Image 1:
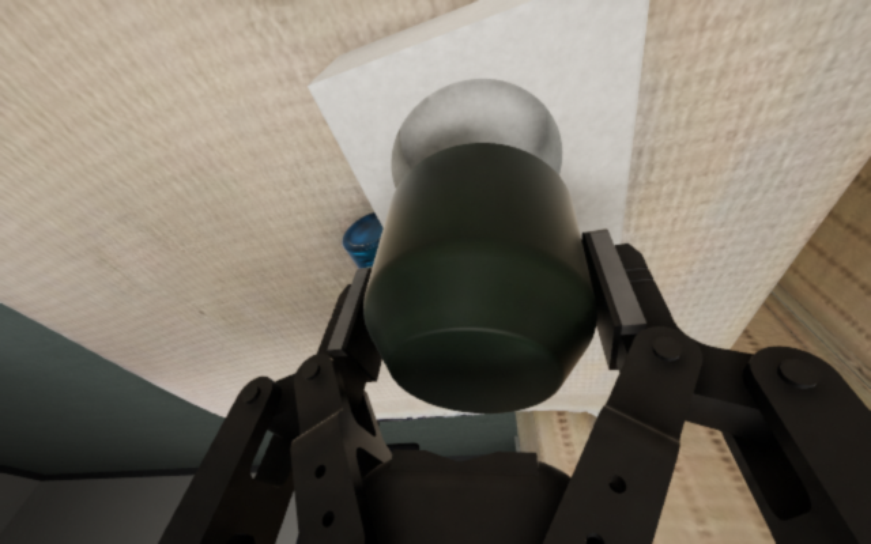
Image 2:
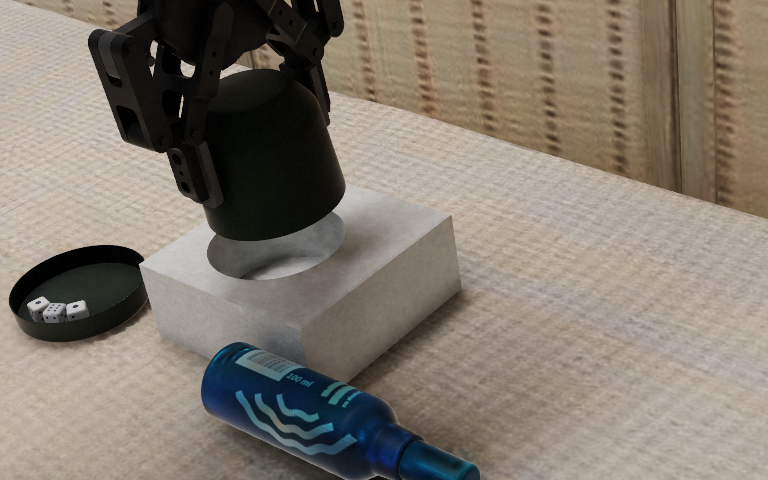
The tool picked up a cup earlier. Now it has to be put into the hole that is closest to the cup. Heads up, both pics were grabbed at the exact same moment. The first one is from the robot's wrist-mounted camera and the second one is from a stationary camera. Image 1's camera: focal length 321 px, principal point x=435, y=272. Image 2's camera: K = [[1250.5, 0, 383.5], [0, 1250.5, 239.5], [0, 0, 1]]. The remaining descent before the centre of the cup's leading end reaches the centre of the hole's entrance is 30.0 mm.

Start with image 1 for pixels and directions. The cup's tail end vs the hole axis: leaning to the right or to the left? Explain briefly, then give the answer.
Leading end at x=477, y=232
50 mm back along its center line: x=474, y=330
If it were straight, that would be at x=485, y=332
The difference has a component of 11.2 px to the left
At about 3.23 px/mm, that's 11.2 / 3.23 = 3.5 mm
Its tail end leans asin(3.5 / 50) = 4° that way, so its leading end points to the right
Answer: left
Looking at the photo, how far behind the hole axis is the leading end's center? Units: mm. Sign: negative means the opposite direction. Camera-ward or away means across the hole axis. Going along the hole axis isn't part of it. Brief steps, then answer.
Image 1: leading end at x=477, y=232, hole at x=474, y=173
Image 2: leading end at x=276, y=200, hole at x=276, y=240
Let g be the gap along the axis, d the offset away from image 1's camera, and s the offset to the right in image 1
s ≈ -0.9 mm
In image 1 it looks 23.9 mm out along the axis: 0.48 g + 0.88 d + 0.01 s = 23.9
In image 2 it looks 20.9 mm out along the axis: 0.86 g - 0.44 d + 0.25 s = 20.9
Solving: g = 30.1 mm, d = 10.8 mm
Answer: 10.8
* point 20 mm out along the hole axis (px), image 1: x=476, y=196
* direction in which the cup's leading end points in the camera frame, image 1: [0.11, -0.70, 0.70]
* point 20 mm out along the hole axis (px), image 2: x=269, y=209
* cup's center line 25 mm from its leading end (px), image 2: x=263, y=160
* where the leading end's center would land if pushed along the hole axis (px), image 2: x=286, y=247
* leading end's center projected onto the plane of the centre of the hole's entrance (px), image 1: x=474, y=193
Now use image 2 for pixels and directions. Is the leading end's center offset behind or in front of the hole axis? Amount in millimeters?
9.8 mm in front
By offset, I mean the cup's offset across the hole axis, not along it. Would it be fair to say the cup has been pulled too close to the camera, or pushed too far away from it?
pulled
